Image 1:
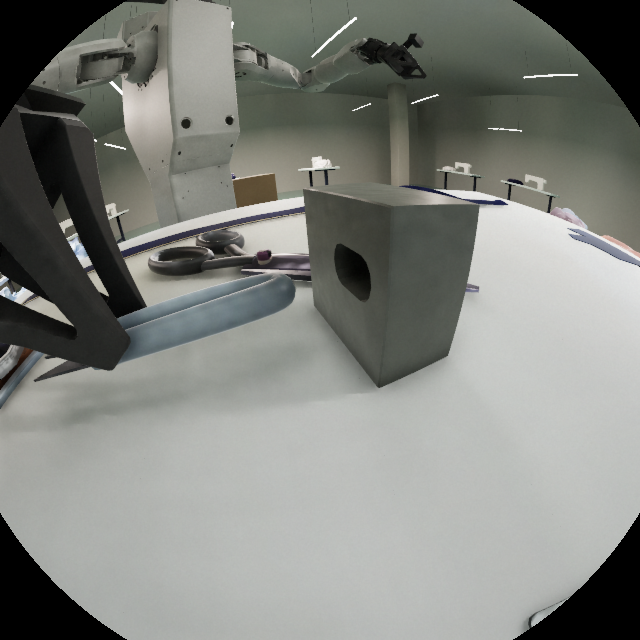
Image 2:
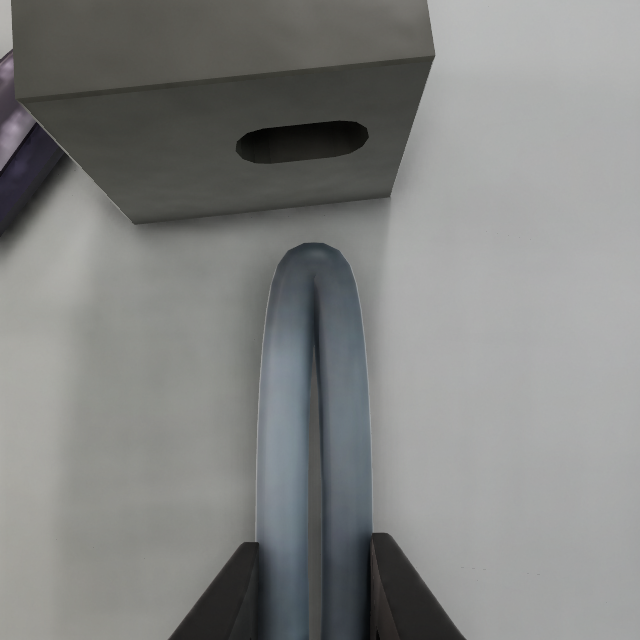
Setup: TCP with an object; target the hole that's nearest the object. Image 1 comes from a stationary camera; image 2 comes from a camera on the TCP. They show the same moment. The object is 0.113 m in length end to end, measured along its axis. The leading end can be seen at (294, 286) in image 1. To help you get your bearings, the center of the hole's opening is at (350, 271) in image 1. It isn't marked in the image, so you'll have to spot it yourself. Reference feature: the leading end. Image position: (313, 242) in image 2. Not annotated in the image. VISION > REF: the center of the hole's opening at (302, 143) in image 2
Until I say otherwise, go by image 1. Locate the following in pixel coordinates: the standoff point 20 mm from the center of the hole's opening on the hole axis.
(289, 285)
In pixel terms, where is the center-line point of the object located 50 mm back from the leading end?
(144, 330)
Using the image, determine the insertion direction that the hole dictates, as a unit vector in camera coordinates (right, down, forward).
[0.92, -0.27, 0.27]
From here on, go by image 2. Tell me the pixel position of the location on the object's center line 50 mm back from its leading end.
(314, 529)
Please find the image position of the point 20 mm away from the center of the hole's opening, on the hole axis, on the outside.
(314, 249)
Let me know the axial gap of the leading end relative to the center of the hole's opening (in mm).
18.5 mm
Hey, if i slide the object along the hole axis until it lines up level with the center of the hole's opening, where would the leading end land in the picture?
(302, 144)
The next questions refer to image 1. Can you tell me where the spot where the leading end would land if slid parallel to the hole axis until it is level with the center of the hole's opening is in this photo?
(350, 273)
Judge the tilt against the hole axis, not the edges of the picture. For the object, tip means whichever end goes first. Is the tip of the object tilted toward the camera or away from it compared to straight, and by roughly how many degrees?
Toward the camera, 7°
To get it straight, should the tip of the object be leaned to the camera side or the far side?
Lean it 7° to the far side.
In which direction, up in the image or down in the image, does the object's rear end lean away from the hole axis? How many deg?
down, 1 degree
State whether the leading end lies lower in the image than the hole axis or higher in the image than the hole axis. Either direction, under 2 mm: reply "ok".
ok
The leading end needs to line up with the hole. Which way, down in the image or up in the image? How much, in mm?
up, 0.5 mm
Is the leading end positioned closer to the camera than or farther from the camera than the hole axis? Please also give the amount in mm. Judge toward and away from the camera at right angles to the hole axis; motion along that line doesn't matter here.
farther, 0.3 mm
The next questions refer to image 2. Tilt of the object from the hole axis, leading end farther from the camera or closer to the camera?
closer
